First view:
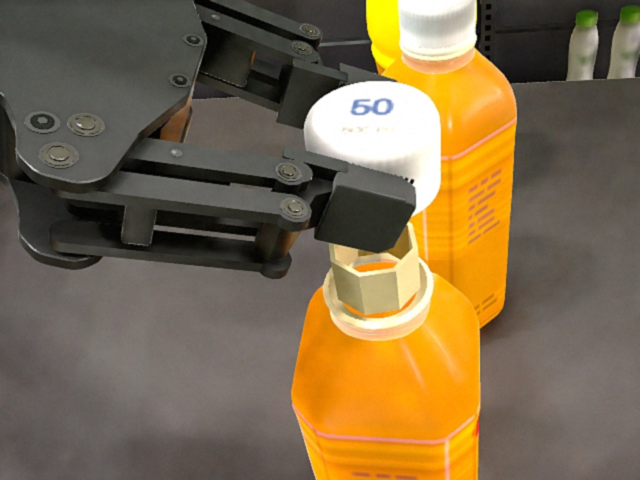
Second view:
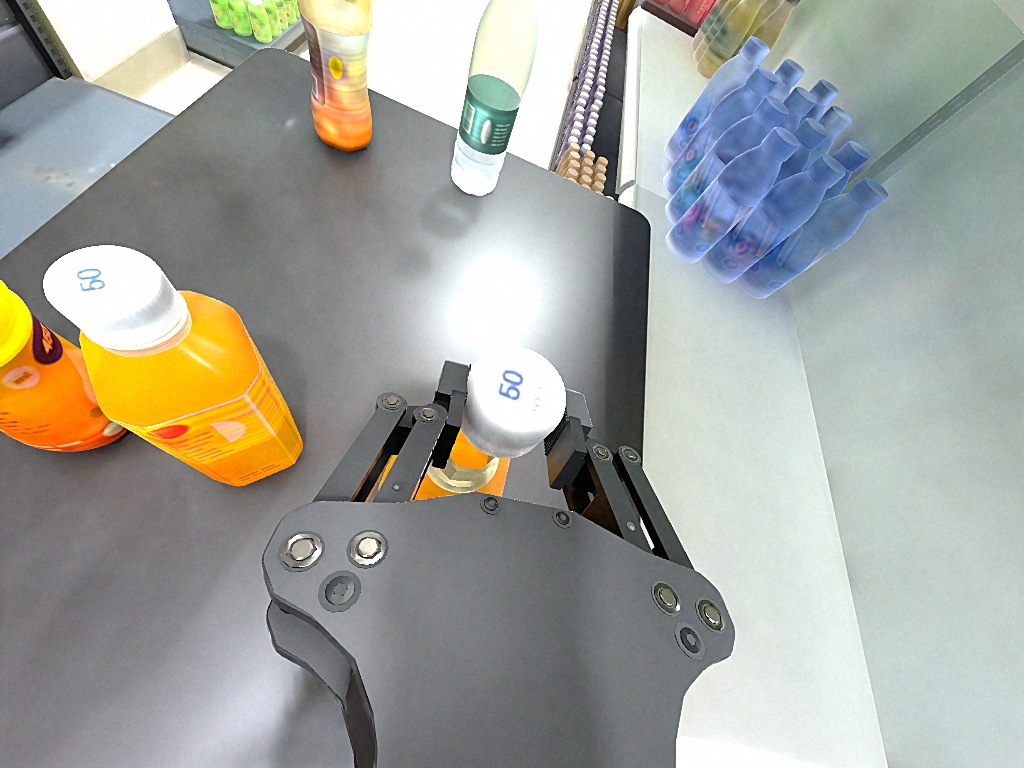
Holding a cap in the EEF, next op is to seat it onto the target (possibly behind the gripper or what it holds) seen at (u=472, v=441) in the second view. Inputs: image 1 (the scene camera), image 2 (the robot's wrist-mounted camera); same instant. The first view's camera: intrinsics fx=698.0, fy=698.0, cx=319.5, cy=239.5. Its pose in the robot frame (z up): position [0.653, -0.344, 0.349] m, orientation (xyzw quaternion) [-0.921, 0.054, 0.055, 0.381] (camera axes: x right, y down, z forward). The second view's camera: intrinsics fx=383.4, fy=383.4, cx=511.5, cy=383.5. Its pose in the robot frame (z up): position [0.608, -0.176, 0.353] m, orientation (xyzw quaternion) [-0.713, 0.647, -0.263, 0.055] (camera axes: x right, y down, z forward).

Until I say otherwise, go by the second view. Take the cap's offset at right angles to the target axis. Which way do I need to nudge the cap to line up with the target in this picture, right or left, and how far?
Left, 4.8 mm
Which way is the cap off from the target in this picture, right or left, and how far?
Right, 4.8 mm
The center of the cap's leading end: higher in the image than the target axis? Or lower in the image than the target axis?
higher
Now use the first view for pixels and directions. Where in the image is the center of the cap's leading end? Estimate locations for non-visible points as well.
(375, 182)
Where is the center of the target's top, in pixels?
(372, 242)
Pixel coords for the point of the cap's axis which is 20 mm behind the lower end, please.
(370, 117)
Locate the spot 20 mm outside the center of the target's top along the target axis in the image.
(365, 190)
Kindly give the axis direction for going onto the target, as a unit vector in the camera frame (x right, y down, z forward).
[0.14, 0.70, 0.70]
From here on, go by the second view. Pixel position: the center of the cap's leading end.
(502, 413)
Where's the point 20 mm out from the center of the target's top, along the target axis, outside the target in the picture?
(484, 425)
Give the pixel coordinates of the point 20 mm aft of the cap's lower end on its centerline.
(519, 389)
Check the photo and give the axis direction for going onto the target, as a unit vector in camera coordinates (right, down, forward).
[-0.30, 0.42, 0.86]
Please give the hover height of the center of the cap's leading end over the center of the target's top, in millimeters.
26.2 mm
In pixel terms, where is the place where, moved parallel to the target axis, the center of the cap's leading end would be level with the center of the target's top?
(483, 436)
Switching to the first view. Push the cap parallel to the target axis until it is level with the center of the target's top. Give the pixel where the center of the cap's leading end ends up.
(383, 252)
